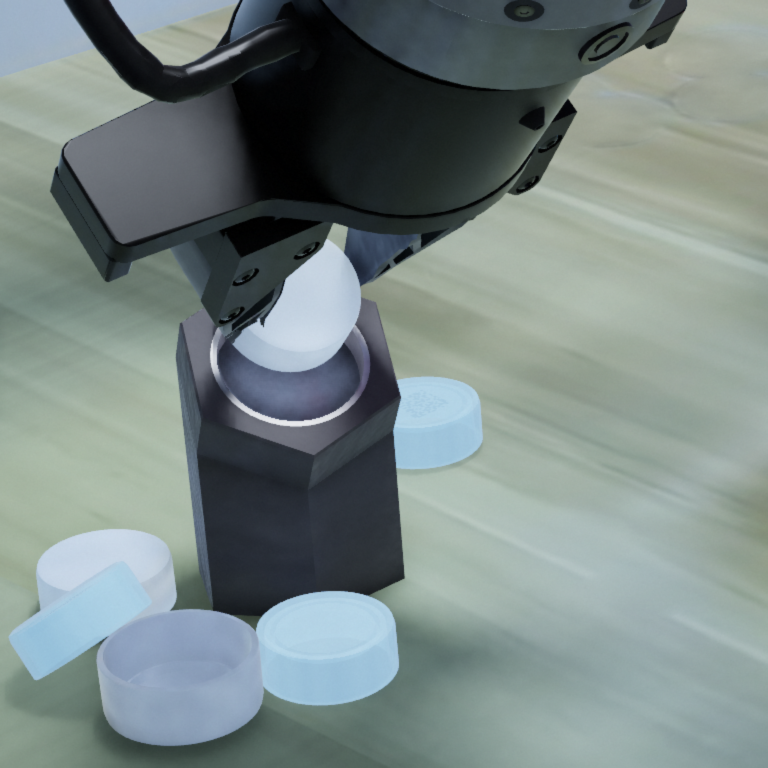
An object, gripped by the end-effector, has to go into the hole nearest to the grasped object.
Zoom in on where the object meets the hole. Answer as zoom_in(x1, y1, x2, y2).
zoom_in(100, 170, 410, 480)
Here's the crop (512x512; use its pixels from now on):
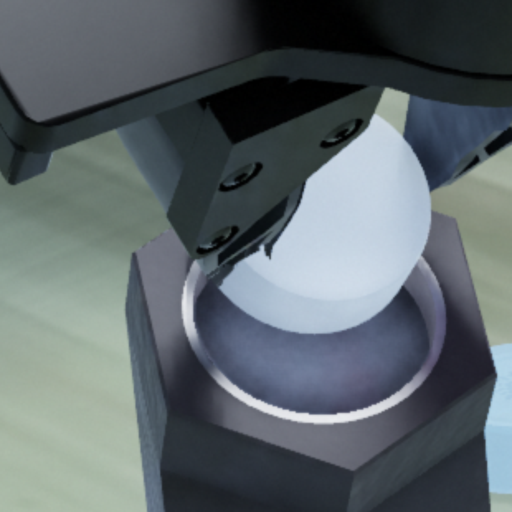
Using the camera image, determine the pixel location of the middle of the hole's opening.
(314, 311)
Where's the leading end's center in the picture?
(303, 229)
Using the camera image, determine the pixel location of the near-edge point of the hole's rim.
(296, 412)
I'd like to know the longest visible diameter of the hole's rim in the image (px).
244 px
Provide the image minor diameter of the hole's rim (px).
199 px
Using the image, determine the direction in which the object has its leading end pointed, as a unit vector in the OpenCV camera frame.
[-0.26, 0.36, 0.89]
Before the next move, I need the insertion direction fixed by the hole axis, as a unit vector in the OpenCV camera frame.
[-0.13, 0.55, 0.82]
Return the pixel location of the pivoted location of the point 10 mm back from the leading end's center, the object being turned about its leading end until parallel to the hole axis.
(310, 188)
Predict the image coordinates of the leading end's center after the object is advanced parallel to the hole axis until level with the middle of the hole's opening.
(299, 249)
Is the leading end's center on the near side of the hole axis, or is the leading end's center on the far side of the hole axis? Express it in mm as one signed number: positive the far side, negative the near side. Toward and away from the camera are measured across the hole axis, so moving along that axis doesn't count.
10.2
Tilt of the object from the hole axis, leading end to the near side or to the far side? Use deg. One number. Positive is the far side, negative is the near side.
10
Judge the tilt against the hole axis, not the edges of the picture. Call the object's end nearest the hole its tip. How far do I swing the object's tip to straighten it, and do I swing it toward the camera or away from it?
10°, toward the camera
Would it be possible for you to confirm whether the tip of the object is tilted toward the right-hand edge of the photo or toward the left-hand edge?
It is tilted toward the left-hand edge.
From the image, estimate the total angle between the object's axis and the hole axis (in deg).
14 deg
